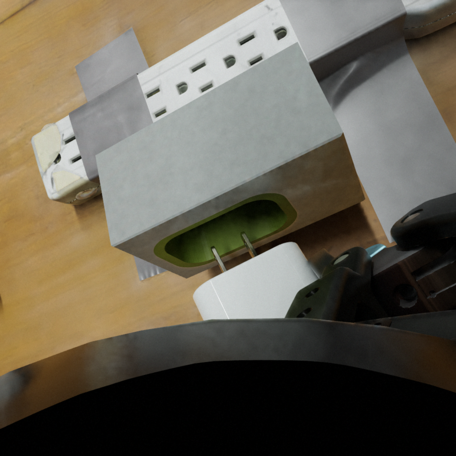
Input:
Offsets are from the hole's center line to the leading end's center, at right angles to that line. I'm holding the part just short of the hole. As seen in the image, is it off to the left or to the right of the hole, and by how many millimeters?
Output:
To the left, 0.6 mm

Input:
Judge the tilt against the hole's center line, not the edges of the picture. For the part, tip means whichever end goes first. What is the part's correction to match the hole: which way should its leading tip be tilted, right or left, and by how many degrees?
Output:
Right, 11 degrees

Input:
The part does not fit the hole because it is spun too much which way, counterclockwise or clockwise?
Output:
clockwise

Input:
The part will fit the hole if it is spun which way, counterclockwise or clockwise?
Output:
counterclockwise

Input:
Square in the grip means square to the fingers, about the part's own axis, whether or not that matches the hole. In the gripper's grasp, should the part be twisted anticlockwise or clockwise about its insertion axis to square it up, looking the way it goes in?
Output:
Anticlockwise

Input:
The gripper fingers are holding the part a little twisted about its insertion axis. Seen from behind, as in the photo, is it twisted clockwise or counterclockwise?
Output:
Clockwise

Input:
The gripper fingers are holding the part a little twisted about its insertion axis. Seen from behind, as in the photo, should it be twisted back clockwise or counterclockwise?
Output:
Counterclockwise
